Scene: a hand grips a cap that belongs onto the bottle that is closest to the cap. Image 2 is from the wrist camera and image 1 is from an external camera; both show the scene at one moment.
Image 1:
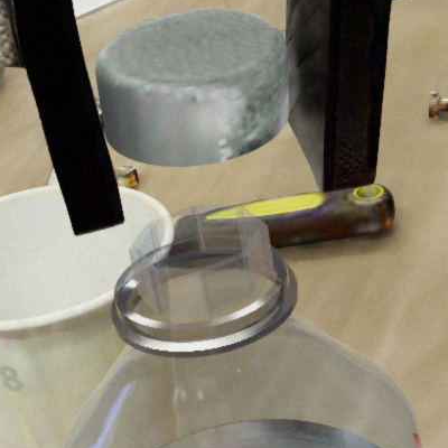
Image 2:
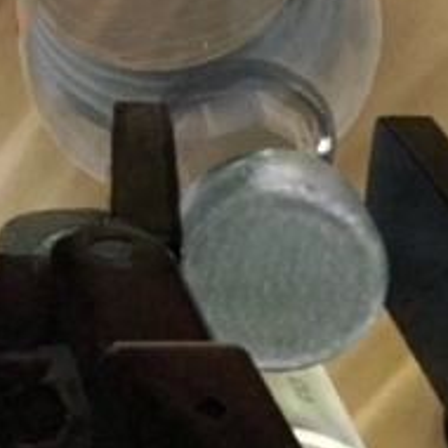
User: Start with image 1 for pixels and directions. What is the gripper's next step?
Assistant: Swing the cap's tail end 3 degrees left and 4 degrees to the far side, pivoting on its leading end. Shift the cap 3.0 mm left and 5.8 mm to the far side. Then push it straight on.

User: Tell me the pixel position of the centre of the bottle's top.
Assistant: (197, 237)

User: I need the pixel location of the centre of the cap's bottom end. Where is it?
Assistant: (195, 118)

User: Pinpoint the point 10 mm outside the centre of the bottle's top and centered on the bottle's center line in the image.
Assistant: (186, 180)

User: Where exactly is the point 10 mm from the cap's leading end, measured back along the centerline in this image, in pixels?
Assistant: (187, 52)

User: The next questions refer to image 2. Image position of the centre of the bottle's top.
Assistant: (250, 181)

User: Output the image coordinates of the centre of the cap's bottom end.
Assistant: (269, 240)

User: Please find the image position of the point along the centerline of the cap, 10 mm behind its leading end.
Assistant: (283, 286)

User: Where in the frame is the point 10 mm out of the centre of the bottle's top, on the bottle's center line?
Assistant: (263, 223)

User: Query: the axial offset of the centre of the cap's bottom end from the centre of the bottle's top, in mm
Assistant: 21.9 mm

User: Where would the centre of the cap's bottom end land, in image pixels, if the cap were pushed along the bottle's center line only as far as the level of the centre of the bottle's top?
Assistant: (237, 145)

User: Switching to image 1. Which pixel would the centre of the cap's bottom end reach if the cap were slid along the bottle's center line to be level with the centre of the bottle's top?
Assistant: (220, 253)

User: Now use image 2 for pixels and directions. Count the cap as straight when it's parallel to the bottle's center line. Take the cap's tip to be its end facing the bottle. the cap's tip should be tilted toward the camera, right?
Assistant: yes

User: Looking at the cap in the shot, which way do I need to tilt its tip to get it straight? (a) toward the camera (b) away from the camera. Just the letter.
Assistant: a
